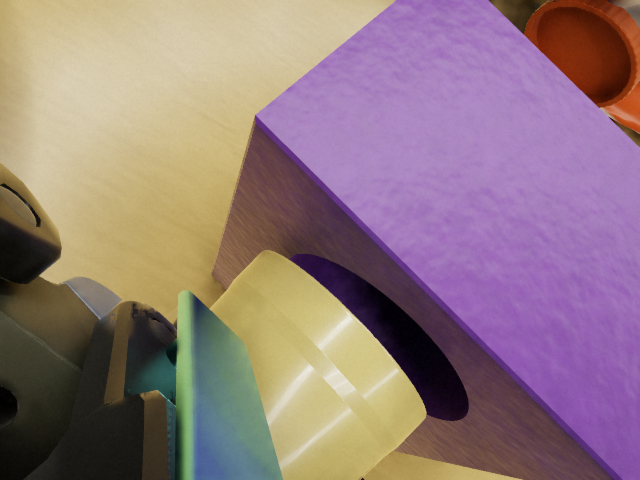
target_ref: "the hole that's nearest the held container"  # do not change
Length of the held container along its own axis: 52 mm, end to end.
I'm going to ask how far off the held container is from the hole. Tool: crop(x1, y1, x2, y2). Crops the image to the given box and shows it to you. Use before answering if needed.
crop(160, 100, 540, 480)
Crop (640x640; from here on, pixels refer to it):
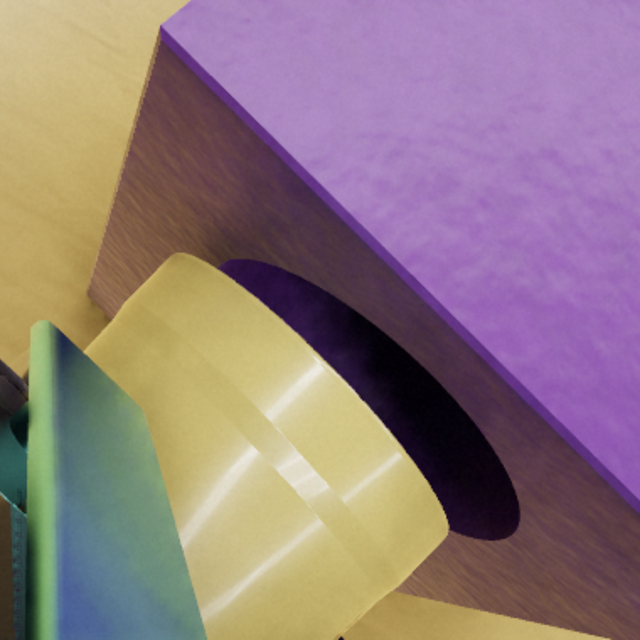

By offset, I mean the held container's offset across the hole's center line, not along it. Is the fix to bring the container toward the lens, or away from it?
Away from the lens, 6.3 mm.

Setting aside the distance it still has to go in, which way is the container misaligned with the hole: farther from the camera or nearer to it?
Nearer

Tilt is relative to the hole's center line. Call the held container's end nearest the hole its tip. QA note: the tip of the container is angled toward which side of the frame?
Right

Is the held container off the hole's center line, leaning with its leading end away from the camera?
no

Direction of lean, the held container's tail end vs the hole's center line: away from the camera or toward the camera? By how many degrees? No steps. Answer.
6° away
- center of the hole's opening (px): x=353, y=403
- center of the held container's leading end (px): x=302, y=394
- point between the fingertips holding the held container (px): x=137, y=549
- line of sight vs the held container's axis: 81°
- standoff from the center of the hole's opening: 5.3 mm
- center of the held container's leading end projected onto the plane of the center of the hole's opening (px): x=331, y=362
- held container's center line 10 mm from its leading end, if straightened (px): x=246, y=457
